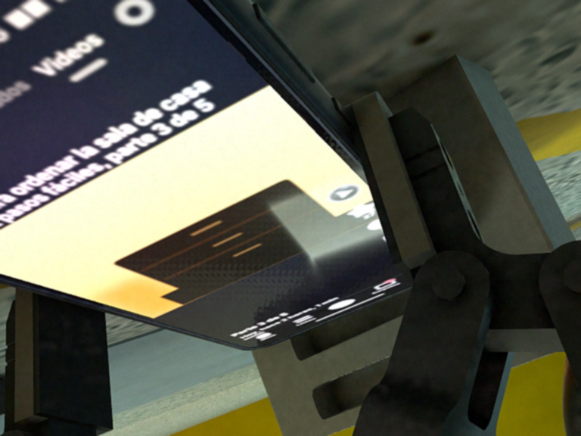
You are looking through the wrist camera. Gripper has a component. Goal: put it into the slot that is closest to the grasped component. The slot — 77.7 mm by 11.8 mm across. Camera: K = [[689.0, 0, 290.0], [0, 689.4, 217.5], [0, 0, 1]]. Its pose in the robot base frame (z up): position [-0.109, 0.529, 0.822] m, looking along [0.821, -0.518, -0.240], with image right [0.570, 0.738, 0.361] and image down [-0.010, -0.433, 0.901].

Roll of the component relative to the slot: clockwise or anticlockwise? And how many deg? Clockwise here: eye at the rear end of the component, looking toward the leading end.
0°
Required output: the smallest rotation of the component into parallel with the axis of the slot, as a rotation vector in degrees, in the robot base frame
[0, 13, 15]
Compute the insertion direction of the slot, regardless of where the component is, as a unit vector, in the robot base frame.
[1.00, 0.00, 0.00]
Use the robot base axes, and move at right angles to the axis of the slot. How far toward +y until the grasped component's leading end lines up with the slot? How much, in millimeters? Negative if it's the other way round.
0.1
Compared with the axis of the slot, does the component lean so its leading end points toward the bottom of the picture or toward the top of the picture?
down
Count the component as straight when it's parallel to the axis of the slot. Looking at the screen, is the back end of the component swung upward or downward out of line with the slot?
upward
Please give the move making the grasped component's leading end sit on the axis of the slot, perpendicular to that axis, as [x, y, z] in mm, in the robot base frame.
[0.0, 0.1, 4.8]
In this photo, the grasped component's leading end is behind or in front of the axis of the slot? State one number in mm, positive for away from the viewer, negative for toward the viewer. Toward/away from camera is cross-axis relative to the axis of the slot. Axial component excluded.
0.9
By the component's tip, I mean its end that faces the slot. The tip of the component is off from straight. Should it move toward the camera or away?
toward
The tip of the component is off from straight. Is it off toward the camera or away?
away
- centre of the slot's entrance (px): [376, 307]
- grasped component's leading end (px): [348, 299]
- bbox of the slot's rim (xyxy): [286, 243, 484, 362]
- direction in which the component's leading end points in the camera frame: [0.43, 0.30, 0.85]
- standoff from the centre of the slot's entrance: 15.2 mm
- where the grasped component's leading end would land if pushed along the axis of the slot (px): [370, 294]
